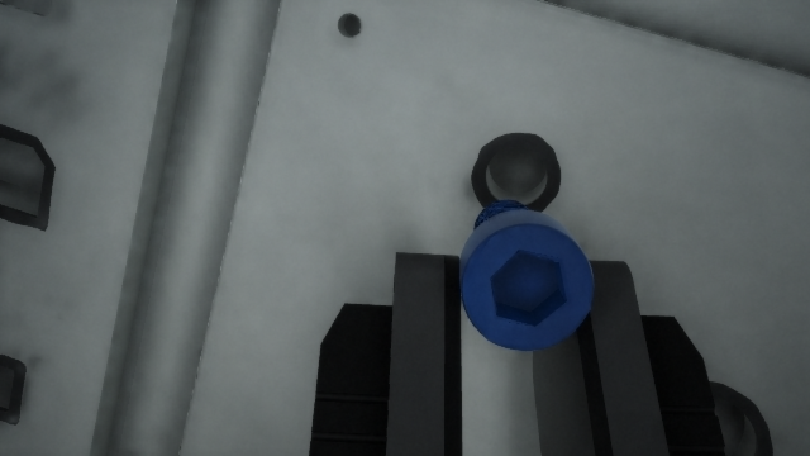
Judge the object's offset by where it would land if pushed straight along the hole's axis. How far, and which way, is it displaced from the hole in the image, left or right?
0.9 mm left

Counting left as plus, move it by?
-0.9 mm

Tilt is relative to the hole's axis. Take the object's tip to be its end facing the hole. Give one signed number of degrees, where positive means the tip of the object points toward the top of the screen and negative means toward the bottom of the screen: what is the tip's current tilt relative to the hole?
-3

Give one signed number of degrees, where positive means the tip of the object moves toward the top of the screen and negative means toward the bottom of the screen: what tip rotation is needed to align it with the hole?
3

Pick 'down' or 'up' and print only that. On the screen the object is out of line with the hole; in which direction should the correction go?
up

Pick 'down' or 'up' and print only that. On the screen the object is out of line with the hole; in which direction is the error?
down

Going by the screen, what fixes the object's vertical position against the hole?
Bring it higher

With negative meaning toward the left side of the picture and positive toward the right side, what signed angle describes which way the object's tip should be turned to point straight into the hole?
+5°

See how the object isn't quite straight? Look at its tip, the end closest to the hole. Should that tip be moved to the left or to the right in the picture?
Right
